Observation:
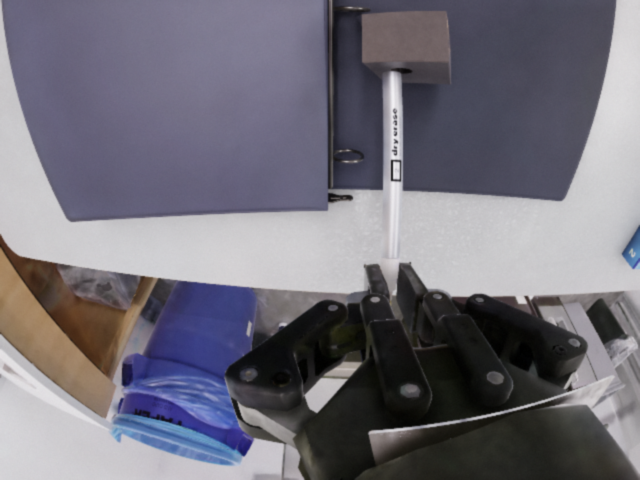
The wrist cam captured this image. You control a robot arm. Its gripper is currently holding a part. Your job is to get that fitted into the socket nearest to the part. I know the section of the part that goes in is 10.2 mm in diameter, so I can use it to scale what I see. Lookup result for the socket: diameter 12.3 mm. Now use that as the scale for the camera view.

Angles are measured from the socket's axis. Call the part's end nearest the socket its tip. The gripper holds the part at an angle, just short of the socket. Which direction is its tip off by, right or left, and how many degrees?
Left, 2 degrees
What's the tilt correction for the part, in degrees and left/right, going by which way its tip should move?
2° right
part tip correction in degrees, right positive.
2
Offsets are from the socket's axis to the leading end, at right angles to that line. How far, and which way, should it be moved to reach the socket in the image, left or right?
5.2 mm right
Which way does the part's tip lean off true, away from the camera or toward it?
Away
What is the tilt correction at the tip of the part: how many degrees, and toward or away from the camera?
6° toward the camera
